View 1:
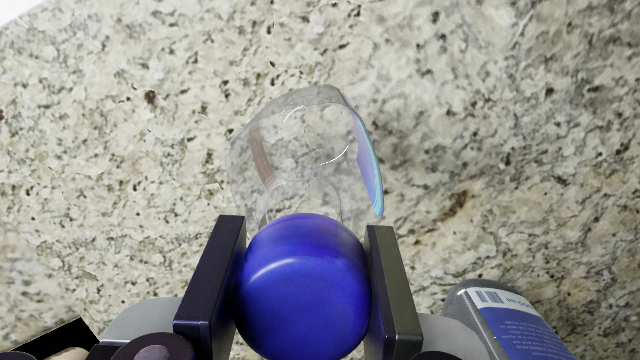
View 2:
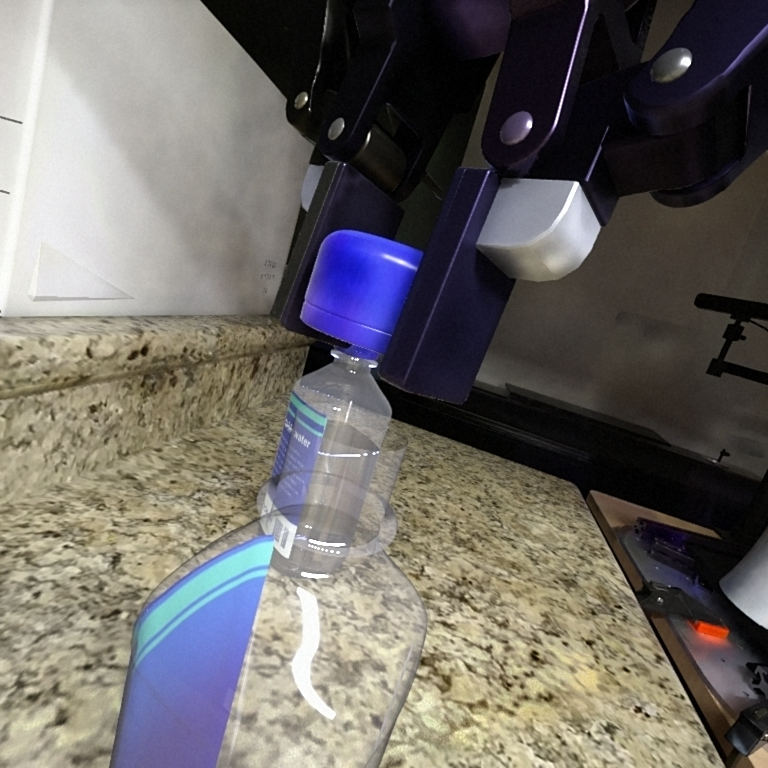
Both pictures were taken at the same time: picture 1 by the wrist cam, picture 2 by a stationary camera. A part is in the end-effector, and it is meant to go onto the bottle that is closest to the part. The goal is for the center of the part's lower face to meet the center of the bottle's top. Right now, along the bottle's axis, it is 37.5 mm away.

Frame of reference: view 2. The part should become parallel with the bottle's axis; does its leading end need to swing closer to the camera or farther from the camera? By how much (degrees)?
farther, 1°
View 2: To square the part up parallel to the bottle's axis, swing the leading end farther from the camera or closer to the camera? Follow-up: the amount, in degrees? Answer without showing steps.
farther, 1°
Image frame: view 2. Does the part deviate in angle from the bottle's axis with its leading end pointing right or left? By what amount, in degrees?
left, 2°
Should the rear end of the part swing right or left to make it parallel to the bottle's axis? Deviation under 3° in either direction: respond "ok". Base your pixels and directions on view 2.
ok
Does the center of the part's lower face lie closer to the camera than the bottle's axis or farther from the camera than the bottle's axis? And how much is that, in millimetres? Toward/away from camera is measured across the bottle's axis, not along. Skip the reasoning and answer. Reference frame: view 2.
farther, 1.1 mm
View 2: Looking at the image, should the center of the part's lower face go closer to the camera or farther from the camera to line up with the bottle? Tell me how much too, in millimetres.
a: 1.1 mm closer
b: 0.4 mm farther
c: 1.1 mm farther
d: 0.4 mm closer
a
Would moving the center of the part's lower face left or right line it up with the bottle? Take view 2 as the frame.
right
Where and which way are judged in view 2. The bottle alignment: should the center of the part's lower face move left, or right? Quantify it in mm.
right, 1.5 mm
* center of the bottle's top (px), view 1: x=303, y=213
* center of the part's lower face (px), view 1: x=305, y=268
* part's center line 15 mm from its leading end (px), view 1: x=302, y=306
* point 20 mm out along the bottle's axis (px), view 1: x=301, y=239
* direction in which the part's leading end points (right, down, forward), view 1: [0.01, -0.33, 0.95]
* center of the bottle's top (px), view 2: x=331, y=499
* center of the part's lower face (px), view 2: x=370, y=340
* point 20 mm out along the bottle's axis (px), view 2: x=354, y=419
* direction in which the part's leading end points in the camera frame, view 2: [-0.31, 0.93, 0.20]
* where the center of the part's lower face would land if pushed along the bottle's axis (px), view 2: x=325, y=495
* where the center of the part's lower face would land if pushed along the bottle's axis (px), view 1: x=308, y=213
